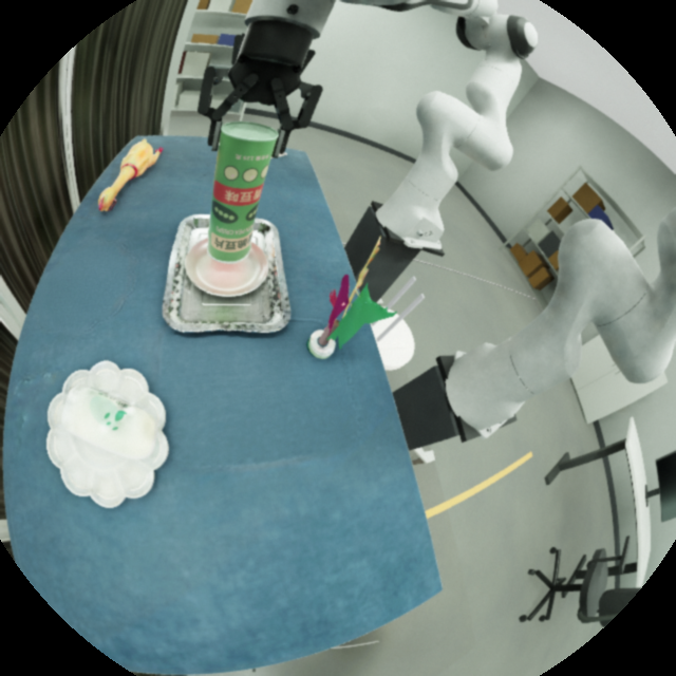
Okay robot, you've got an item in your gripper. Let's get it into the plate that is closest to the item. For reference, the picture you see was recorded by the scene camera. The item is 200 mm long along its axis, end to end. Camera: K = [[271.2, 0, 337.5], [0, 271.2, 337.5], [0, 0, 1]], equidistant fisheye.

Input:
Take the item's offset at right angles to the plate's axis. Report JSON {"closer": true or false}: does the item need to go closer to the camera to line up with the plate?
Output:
{"closer": true}
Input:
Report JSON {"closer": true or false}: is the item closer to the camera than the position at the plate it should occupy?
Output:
{"closer": false}
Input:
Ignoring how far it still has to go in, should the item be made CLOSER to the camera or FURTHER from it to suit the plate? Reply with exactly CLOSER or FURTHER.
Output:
CLOSER
